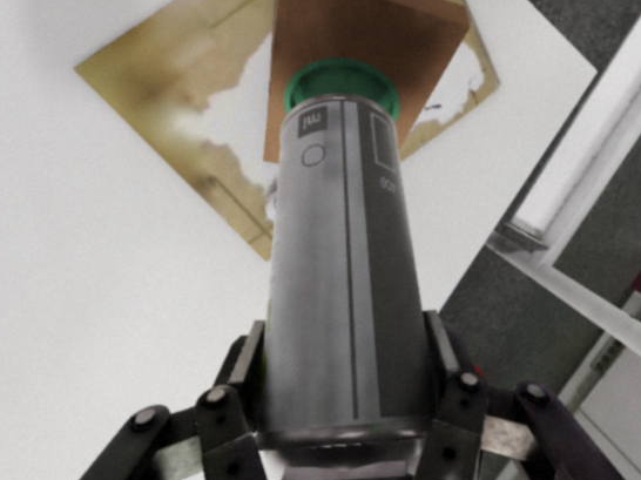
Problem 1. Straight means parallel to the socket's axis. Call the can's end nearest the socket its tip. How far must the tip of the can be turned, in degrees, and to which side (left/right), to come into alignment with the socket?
4 degrees, right
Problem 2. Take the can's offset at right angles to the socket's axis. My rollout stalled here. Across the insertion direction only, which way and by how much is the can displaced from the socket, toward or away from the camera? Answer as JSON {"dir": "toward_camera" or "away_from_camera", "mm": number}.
{"dir": "toward_camera", "mm": 10.6}
